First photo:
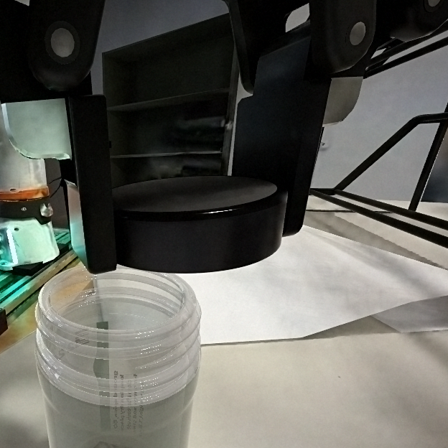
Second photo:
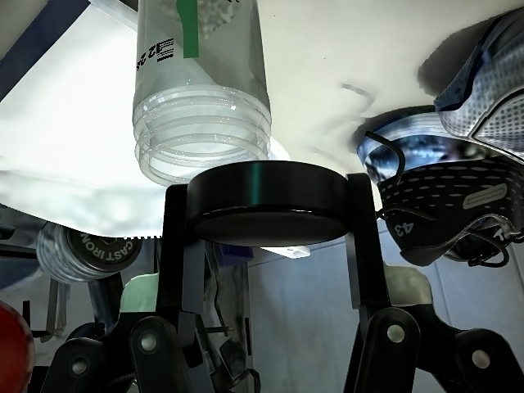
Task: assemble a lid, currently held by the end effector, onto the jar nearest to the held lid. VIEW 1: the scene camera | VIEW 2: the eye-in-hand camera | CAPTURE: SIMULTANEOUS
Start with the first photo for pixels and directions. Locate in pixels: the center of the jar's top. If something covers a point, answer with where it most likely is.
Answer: x=114, y=288
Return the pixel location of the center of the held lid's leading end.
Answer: x=177, y=235
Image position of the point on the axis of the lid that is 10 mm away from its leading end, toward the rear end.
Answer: x=177, y=201
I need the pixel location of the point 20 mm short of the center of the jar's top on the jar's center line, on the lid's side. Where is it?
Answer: x=114, y=217
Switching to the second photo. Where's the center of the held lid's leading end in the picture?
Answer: x=268, y=191
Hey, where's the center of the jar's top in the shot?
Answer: x=205, y=170
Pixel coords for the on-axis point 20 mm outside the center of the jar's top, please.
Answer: x=207, y=227
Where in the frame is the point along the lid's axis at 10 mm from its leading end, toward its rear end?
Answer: x=268, y=222
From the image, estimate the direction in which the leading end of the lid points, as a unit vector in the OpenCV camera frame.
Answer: [0.00, -0.95, 0.32]
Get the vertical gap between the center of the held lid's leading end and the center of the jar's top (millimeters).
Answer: 12 mm
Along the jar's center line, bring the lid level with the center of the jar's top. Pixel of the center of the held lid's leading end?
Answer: x=265, y=157
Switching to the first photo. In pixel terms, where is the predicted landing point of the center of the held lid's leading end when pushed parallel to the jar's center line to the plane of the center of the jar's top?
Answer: x=175, y=272
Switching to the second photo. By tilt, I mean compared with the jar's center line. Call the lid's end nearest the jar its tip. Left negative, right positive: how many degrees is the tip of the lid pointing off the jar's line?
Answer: 5°
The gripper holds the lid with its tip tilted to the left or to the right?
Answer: The tip is tilted to the right.
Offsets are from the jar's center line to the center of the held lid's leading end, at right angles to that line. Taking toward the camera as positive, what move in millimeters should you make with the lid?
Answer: -7 mm
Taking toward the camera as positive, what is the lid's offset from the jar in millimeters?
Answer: 7 mm
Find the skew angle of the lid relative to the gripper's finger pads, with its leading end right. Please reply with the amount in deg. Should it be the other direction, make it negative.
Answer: 2
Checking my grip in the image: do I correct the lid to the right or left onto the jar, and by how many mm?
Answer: Left, 20 mm
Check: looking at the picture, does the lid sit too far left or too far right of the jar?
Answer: Too far right
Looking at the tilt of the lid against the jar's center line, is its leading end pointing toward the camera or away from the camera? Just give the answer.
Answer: Toward
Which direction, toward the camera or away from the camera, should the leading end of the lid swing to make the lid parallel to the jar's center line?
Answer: Away
